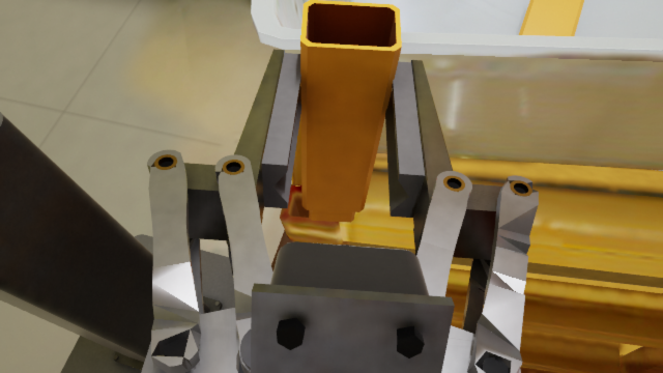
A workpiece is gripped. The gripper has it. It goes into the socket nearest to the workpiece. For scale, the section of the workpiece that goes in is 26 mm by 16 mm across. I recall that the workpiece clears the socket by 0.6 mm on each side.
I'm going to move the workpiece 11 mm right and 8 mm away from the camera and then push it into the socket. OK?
No. That move goes the wrong way. Tilt the workpiece's upper end 8 degrees left and 2 degrees away from the camera, pivoting on its lower end. Roll it 8 degrees clockwise, as seen from its upper end. Shift the workpiece 11 mm left and 8 mm away from the camera. Then guide it straight in.

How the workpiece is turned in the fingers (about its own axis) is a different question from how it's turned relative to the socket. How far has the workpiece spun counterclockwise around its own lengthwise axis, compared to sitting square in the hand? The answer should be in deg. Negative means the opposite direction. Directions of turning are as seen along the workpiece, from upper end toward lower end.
2

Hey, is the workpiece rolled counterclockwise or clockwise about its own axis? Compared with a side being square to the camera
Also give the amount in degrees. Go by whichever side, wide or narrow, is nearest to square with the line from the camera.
4 degrees counterclockwise

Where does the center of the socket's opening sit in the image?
(312, 205)

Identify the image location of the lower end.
(331, 208)

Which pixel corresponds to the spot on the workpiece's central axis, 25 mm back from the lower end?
(333, 188)

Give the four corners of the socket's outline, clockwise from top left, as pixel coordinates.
(292, 190), (336, 195), (332, 220), (287, 215)

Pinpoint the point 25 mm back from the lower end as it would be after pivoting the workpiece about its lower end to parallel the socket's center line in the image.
(327, 188)

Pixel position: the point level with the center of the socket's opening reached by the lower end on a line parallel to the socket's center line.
(332, 212)

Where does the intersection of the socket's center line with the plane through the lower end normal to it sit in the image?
(311, 201)
